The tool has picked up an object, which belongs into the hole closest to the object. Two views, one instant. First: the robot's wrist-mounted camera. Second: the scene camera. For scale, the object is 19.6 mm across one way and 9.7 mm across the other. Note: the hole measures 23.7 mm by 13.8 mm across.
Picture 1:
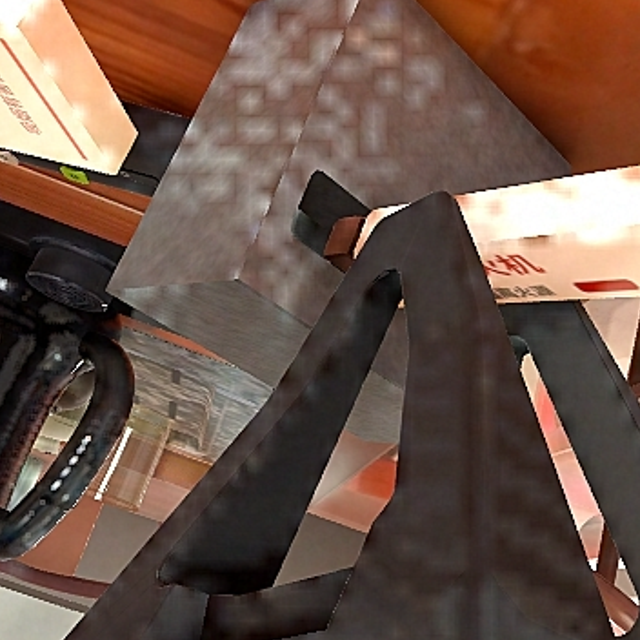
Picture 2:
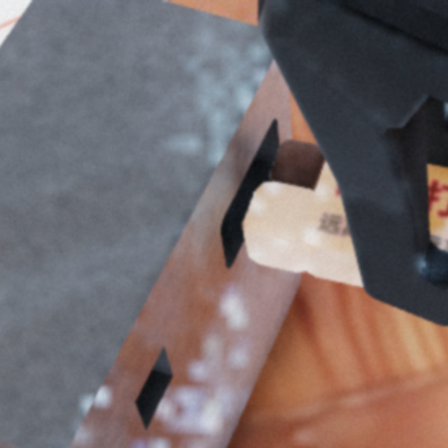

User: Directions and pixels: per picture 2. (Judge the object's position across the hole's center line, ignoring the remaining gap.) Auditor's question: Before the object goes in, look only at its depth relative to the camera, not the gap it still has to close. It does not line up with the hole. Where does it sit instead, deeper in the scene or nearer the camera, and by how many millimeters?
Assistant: Nearer the camera, 5.7 mm
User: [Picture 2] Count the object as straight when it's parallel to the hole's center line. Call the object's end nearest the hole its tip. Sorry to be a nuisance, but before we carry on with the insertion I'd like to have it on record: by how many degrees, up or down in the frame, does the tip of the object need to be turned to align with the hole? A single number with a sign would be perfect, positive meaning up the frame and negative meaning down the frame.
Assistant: +4.5°
